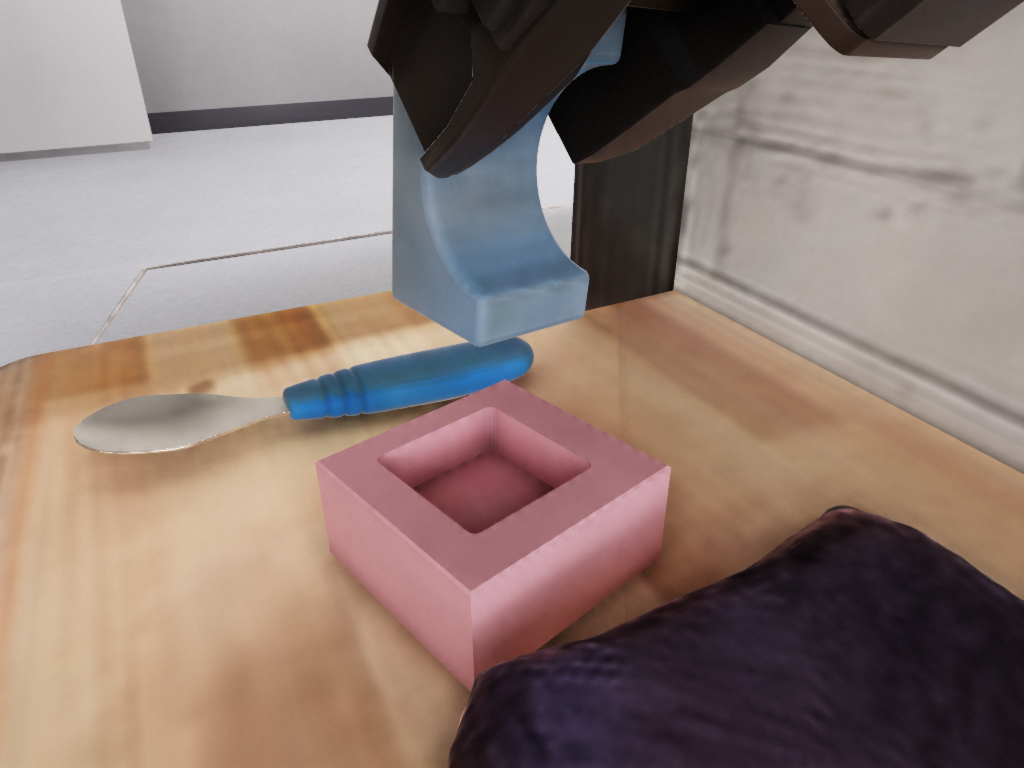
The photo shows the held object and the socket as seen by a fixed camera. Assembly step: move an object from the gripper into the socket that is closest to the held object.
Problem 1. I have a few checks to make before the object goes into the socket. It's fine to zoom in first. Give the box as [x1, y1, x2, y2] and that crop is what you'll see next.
[260, 50, 800, 590]
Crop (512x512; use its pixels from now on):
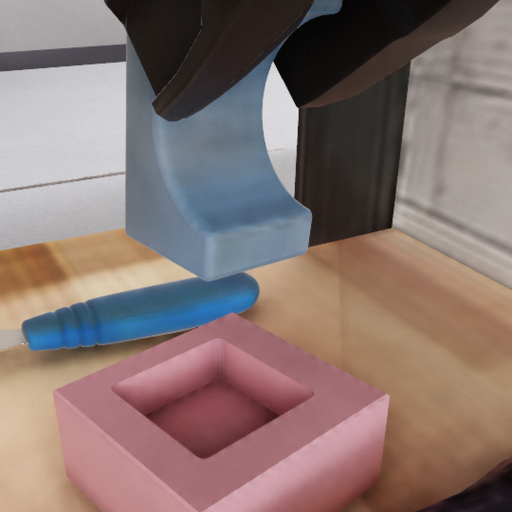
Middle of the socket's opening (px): (211, 390)
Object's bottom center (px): (215, 245)
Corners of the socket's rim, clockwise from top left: (107, 387), (218, 336), (317, 393), (202, 461)
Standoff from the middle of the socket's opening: 29 mm
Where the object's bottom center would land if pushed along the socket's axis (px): (218, 354)
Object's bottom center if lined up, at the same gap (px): (208, 275)
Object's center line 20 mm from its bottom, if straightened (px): (213, 157)
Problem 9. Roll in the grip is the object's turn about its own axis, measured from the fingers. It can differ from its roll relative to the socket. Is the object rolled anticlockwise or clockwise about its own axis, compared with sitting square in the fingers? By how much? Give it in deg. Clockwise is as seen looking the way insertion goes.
0 deg
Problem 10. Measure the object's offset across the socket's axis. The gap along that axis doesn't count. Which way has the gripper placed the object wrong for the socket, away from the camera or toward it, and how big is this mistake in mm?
Away from the camera, 15 mm.
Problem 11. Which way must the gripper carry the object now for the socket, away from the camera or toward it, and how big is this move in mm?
Toward the camera, 15 mm.
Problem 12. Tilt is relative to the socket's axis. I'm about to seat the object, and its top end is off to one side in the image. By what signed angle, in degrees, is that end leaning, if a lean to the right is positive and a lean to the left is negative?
5°
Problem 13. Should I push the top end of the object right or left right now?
Left
